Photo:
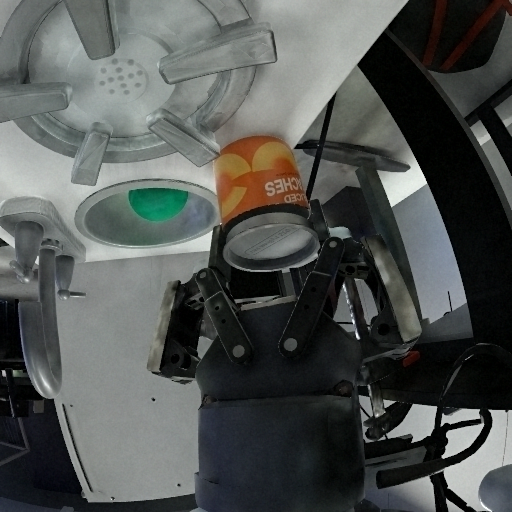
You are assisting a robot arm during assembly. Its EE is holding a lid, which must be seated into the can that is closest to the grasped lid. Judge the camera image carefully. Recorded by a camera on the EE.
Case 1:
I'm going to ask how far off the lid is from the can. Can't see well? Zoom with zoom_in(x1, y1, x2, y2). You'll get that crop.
zoom_in(190, 150, 350, 310)
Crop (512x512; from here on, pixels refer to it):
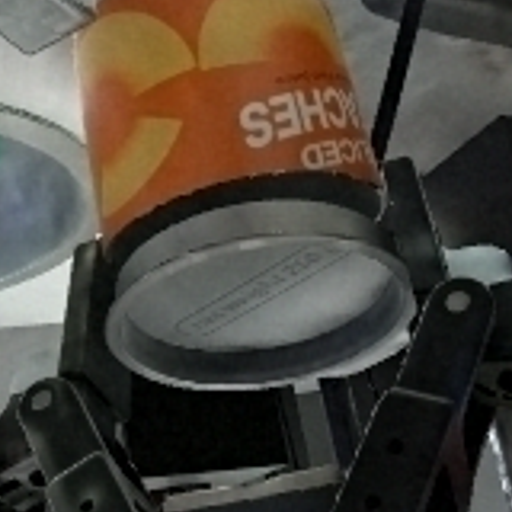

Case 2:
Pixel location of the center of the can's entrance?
[247, 235]

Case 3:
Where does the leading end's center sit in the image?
[258, 285]

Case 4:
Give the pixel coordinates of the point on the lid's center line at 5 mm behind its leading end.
[261, 306]

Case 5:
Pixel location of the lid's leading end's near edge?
[242, 203]

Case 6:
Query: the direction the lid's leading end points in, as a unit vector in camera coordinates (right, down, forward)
[-0.11, -0.89, 0.45]

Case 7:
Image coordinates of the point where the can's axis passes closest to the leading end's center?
[259, 293]

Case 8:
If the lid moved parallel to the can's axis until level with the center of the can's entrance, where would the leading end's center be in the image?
[245, 226]

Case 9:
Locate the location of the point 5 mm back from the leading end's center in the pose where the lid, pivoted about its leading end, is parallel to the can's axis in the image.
[263, 307]

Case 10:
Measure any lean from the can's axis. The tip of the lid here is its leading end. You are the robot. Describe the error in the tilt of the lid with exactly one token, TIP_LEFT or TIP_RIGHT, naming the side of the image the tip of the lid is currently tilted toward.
TIP_RIGHT

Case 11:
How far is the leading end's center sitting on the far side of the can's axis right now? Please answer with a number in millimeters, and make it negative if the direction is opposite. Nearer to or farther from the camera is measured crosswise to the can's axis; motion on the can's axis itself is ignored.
-6.0

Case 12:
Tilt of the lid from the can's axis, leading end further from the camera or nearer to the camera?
further
